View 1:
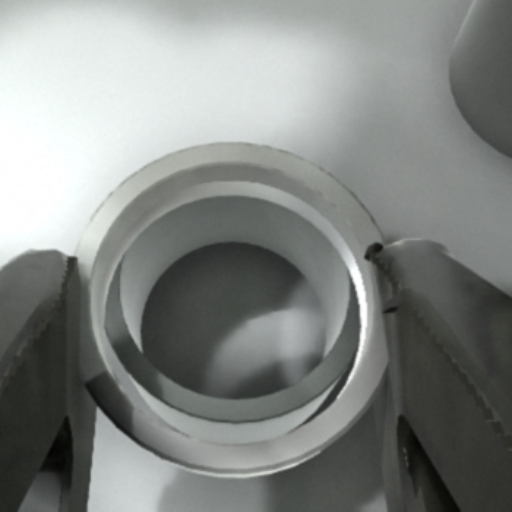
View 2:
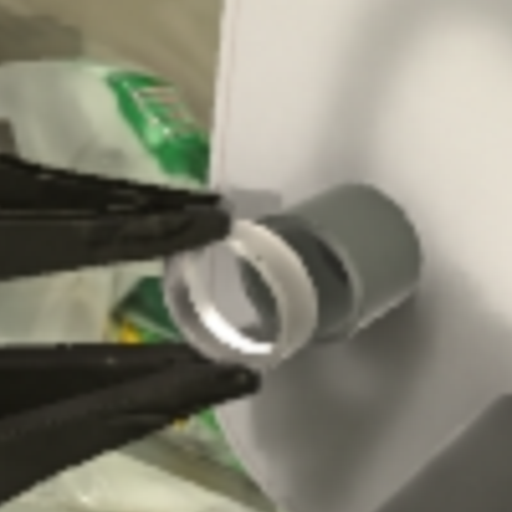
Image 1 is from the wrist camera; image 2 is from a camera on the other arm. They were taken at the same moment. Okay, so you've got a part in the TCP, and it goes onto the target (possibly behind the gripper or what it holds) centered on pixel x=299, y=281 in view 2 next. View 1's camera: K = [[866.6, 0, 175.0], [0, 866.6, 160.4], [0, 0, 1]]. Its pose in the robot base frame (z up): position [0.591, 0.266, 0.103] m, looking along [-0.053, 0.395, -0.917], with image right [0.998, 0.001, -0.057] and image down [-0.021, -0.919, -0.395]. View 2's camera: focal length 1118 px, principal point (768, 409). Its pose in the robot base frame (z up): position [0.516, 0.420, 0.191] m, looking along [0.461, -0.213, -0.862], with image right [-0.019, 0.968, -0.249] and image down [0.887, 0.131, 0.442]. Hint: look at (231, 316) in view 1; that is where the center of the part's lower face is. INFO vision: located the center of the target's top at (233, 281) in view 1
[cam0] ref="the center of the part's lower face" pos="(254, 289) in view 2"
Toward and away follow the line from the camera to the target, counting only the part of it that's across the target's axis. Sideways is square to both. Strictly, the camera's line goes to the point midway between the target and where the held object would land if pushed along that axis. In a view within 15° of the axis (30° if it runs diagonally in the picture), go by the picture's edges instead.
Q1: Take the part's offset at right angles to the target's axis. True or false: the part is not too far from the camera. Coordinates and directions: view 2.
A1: False

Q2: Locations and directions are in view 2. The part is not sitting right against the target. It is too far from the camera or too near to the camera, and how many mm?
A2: Too far from the camera, by 4.0 mm.

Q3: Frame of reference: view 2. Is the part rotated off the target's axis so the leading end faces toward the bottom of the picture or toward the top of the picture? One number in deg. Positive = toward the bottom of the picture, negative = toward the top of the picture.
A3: 1
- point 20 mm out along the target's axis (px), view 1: (234, 208)
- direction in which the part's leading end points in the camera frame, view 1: [0.07, 0.37, 0.92]
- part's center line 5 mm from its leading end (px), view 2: (235, 298)
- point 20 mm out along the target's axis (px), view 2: (227, 322)
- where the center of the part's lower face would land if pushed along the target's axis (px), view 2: (275, 277)
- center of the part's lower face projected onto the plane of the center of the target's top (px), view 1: (231, 331)

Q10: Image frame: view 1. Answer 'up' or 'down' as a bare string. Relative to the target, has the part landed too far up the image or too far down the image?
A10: down

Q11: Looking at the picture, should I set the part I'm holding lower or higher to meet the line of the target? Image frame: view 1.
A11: higher

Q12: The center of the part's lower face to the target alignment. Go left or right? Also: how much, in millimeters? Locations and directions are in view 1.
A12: 0.3 mm right

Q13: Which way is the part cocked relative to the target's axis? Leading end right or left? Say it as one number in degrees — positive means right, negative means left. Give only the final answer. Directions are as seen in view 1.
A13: 1
